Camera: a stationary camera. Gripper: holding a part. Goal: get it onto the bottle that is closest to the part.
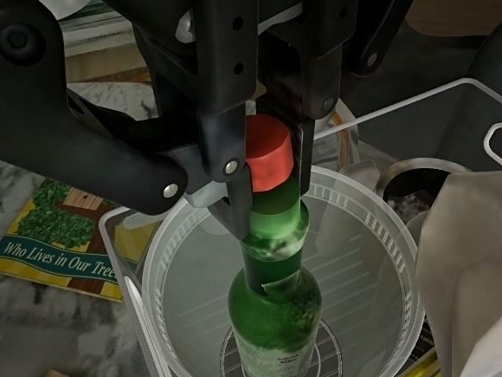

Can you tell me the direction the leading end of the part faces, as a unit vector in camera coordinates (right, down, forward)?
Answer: [0.16, 0.68, 0.72]
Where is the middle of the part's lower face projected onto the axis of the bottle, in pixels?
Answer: (269, 186)
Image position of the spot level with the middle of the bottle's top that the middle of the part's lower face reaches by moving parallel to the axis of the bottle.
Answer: (258, 172)
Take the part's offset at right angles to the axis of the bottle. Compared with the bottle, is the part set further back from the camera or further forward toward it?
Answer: Further back
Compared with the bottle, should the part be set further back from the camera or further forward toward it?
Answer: Further forward
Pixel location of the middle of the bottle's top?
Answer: (269, 190)
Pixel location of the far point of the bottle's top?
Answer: (268, 167)
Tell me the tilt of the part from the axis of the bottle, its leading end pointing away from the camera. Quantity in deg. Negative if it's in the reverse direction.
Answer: -6
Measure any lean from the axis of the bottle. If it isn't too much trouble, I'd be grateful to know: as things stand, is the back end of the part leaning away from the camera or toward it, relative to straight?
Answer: Away
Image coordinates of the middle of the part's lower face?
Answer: (258, 168)
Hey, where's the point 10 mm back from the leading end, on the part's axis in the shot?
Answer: (254, 145)
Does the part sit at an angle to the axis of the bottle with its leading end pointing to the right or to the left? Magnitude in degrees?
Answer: Right, 5°
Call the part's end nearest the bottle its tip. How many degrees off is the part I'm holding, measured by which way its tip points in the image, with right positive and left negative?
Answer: 5°
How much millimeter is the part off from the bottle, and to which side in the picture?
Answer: 3.3 mm to the left
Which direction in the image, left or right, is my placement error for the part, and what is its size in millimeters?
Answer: Left, 3.3 mm
